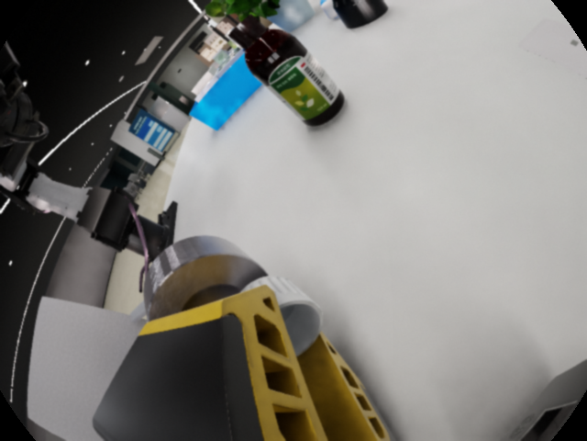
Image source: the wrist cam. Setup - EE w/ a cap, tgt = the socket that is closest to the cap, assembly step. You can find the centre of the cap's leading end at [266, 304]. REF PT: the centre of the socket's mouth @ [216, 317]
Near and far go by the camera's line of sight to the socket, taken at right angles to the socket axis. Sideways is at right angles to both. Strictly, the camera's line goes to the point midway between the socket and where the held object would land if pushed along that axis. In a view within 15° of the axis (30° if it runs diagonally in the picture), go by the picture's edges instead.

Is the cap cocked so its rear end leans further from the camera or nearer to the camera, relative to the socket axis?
Nearer
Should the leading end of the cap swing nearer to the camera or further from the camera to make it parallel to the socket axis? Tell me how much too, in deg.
Nearer, 5°
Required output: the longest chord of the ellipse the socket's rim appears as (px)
74 px
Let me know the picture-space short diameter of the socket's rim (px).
58 px
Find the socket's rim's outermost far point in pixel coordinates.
[235, 336]
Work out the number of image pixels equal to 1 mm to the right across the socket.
2.4
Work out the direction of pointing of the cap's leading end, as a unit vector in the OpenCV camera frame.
[-0.47, -0.25, 0.85]
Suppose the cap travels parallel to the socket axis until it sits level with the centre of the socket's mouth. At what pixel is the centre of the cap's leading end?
[261, 300]
